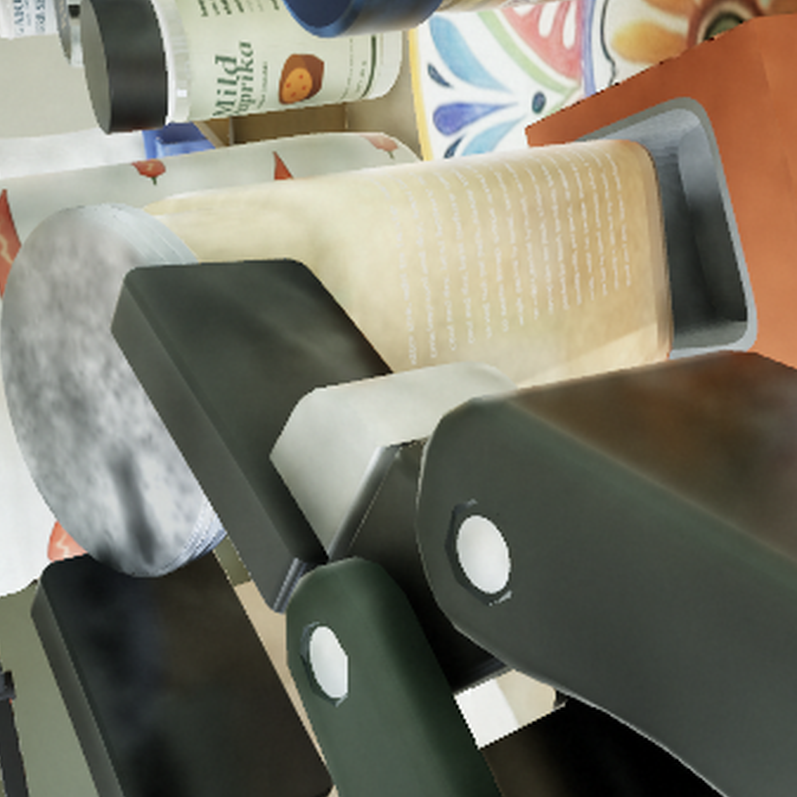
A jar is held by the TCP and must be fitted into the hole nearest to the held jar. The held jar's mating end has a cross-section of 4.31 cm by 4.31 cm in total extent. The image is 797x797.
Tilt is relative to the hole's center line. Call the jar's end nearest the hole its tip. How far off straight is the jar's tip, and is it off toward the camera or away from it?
24°, away from the camera

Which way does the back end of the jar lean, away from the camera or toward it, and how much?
Toward the camera, 24 degrees.

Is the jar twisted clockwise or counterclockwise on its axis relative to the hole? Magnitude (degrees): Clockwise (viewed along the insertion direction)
Clockwise, 10 deg

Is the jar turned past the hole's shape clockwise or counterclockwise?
clockwise

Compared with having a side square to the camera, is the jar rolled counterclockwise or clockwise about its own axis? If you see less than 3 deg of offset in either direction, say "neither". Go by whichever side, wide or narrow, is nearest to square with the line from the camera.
Clockwise

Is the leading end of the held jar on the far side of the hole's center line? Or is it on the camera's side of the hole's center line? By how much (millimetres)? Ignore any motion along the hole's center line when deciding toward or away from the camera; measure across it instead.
Far side, 0.5 mm

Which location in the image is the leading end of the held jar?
[566, 256]

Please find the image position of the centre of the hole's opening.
[648, 238]

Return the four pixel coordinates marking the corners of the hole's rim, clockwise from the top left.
[561, 153], [698, 98], [757, 344], [607, 353]

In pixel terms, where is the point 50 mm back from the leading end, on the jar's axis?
[399, 305]

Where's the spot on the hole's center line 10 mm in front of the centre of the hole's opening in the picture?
[608, 247]

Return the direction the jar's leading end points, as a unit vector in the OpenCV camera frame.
[0.65, -0.14, 0.75]

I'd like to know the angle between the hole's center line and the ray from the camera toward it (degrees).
52 deg

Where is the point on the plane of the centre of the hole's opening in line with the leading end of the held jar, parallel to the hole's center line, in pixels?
[647, 239]

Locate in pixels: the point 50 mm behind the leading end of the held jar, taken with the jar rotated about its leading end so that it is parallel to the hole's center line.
[326, 309]
